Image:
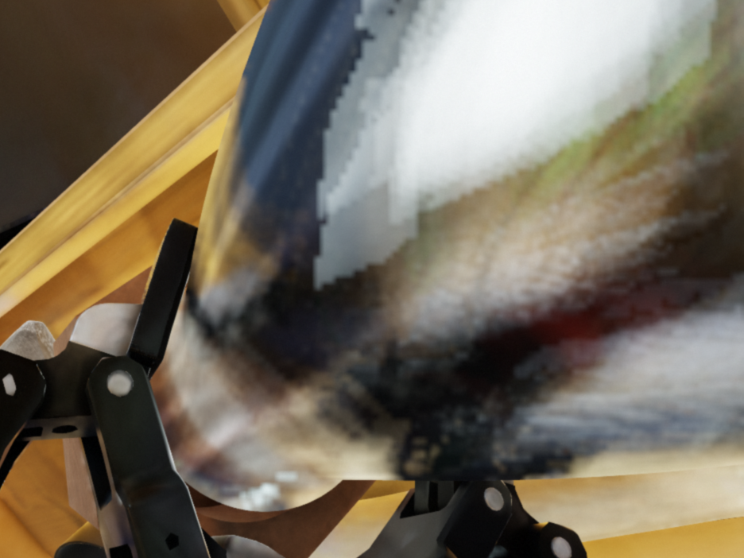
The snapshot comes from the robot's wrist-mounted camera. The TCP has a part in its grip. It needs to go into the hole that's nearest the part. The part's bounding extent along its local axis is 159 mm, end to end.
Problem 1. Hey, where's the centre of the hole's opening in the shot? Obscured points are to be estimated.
(251,395)

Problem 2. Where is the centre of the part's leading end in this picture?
(263,380)

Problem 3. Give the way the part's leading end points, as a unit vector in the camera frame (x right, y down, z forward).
[-0.29, 0.37, 0.88]

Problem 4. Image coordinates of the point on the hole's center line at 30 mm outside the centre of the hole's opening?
(298,389)

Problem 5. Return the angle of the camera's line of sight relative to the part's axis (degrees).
25.5°

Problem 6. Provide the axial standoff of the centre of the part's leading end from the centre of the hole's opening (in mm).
11.8 mm

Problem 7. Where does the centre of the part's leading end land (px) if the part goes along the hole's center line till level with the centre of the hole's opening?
(247,383)

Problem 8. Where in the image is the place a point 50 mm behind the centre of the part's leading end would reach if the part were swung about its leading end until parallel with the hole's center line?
(364,361)

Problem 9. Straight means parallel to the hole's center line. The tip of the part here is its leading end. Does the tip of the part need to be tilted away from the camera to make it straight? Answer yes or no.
no

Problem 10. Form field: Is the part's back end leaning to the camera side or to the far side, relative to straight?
The back end leans 5.2° to the camera side.

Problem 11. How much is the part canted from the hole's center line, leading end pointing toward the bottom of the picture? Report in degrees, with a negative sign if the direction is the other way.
+11.6

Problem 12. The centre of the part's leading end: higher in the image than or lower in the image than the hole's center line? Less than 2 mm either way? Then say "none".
higher

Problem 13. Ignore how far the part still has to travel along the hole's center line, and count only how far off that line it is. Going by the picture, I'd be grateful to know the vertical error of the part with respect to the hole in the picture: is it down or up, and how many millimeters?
Up, 4.1 mm

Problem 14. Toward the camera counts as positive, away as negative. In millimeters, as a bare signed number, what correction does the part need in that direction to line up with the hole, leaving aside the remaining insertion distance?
-0.7

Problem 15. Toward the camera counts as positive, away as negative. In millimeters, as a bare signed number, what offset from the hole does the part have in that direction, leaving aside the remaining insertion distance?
0.7
